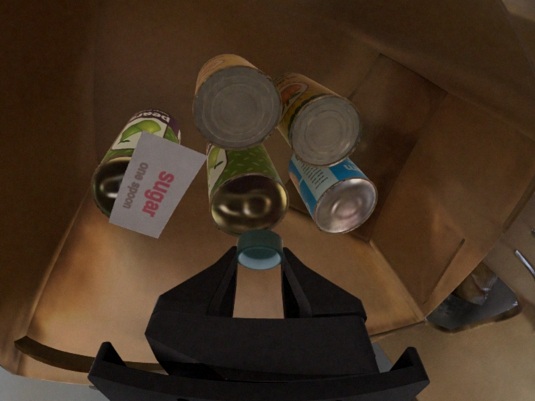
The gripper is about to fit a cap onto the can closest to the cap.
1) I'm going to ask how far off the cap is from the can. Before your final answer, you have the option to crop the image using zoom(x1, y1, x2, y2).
zoom(180, 130, 320, 270)
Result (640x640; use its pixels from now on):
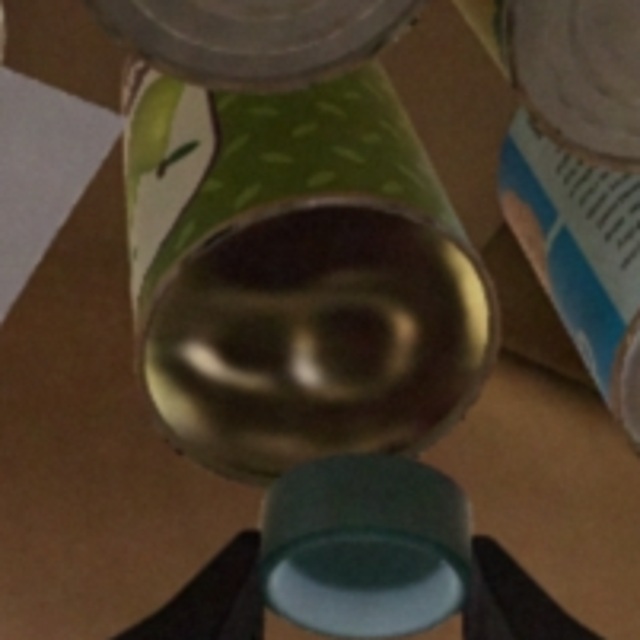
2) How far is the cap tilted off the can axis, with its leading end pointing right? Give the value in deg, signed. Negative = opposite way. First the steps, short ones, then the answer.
Leading end at (366,516)
10 mm back along its center line: (365,580)
If it were straight, that would be at (381,572)
The difference has a component of 18.6 px left
At about 7.89 px/mm, that's 18.6 / 7.89 = 2.4 mm
Its rear end leans asin(2.4 / 10) = 14° that way, so its leading end points right
Final answer: 14
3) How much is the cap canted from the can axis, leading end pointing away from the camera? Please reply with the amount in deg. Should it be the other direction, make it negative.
-7
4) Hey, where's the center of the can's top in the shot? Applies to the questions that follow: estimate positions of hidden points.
(319,352)
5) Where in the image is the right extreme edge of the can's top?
(488,306)
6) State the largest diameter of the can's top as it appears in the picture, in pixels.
349 px
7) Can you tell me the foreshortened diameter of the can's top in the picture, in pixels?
271 px
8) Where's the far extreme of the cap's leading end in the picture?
(384,571)
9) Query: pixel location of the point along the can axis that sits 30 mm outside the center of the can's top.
(356,487)
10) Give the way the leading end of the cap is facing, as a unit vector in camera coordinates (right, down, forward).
[0.00, -0.72, 0.69]
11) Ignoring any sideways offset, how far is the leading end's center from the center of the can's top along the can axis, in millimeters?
35.3 mm
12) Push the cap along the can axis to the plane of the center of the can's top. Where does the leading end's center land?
(321,353)
